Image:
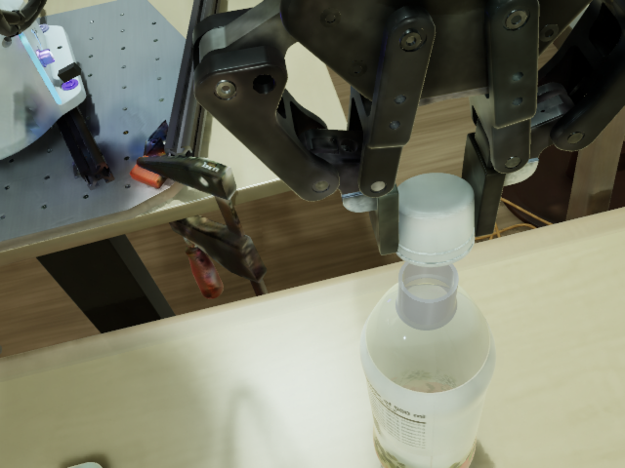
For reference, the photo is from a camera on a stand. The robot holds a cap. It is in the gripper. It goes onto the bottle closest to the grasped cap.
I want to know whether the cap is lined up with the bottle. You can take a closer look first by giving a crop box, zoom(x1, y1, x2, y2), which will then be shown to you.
zoom(350, 150, 560, 360)
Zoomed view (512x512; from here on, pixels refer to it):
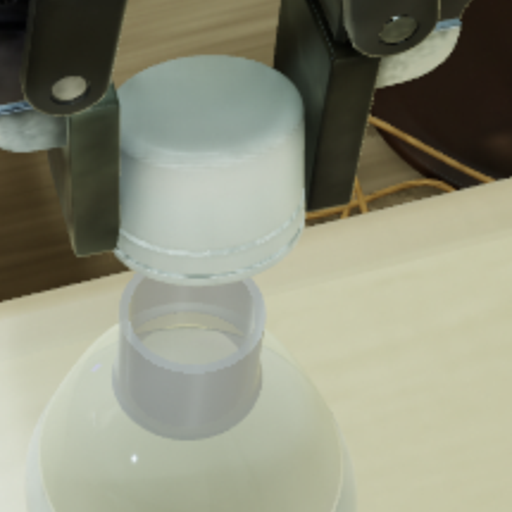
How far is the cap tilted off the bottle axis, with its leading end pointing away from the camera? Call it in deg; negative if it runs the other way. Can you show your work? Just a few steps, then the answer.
Leading end at (203, 223)
20 mm back along its center line: (198, 121)
If it were straight, that would be at (206, 142)
The difference has a component of 24.1 px away from the camera
At about 5.03 px/mm, that's 24.1 / 5.03 = 4.8 mm
Its top leans asin(4.8 / 20) = 14° that way, so its leading end points toward the camera
So: -14
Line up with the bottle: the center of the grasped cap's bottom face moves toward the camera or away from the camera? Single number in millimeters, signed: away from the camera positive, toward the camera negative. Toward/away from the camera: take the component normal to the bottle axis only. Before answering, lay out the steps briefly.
Leading end at (203, 223), bottle at (192, 310)
Gap along the axis ≈ 22.2 mm
Pushed straight on, it lands at (200, 301)
Its miss has a component of 8.8 px away from the camera
Scale that way ≈ 4.83 px/mm
Offset = 8.8 / 4.83 = 1.8 mm
So: -1.8
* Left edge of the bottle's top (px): (118, 306)
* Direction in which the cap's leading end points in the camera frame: [0.16, 0.79, 0.60]
